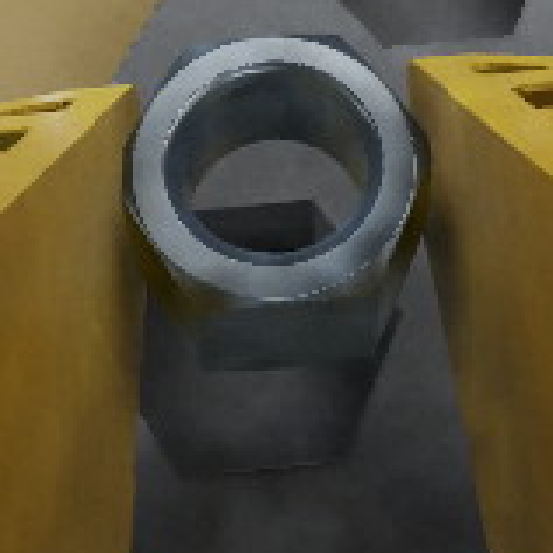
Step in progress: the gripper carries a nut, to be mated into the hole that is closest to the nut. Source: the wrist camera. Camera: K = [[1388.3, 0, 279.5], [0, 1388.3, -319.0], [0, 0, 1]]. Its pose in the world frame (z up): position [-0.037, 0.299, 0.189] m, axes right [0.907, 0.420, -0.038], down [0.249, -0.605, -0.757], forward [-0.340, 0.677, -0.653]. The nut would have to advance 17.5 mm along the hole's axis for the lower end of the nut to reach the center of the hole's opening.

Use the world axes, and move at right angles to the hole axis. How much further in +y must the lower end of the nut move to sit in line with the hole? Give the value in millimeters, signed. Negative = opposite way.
-1.3
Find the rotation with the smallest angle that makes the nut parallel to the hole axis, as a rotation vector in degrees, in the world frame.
[-1, -1, 0]
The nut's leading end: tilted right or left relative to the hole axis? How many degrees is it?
left, 1°
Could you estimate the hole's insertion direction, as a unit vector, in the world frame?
[0.00, 0.00, -1.00]
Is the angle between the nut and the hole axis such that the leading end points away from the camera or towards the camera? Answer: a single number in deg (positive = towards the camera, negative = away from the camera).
-1
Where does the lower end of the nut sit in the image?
x=276, y=230
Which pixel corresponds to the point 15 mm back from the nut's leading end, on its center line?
x=271, y=133
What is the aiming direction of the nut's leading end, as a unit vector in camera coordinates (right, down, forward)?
[0.02, 0.74, 0.67]
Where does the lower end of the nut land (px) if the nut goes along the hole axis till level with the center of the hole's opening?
x=284, y=327
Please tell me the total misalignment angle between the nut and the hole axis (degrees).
1°
